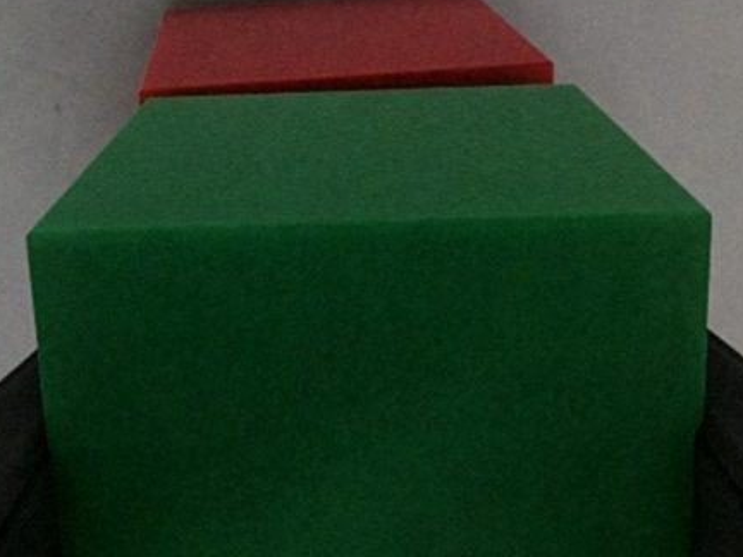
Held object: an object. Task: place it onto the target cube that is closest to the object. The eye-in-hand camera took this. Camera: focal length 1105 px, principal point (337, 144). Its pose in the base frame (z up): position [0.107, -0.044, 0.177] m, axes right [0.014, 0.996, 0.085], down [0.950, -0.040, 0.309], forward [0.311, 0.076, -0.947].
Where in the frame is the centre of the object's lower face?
(367, 291)

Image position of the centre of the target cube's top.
(357, 267)

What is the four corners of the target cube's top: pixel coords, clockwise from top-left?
(135, 89), (557, 60), (551, 423), (175, 457)

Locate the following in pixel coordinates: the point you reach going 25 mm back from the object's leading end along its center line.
(370, 384)

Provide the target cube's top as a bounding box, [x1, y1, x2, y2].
[135, 60, 557, 457]

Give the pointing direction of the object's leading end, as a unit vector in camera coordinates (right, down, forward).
[0.01, -0.24, 0.97]

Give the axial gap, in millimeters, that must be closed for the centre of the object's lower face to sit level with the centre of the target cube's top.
5.7 mm

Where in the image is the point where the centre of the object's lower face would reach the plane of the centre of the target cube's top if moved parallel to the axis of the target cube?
(362, 272)

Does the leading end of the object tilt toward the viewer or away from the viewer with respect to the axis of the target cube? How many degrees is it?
5.4° away

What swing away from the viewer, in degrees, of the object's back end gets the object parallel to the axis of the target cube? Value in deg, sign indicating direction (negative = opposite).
5.4

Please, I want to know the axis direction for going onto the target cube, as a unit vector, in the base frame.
[0.00, 0.00, -1.00]

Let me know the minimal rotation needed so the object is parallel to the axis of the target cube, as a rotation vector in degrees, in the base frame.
[-5, 4, 0]

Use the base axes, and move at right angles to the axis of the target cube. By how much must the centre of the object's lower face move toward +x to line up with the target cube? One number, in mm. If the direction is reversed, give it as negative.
-0.6

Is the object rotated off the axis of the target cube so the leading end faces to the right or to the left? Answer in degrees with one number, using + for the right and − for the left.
4.4

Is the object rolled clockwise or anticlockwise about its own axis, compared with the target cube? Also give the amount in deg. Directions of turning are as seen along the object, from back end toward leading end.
0.8° clockwise

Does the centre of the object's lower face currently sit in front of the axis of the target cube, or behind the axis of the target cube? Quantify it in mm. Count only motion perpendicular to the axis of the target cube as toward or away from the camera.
0.7 mm behind

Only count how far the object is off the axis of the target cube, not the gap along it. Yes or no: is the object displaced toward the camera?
No
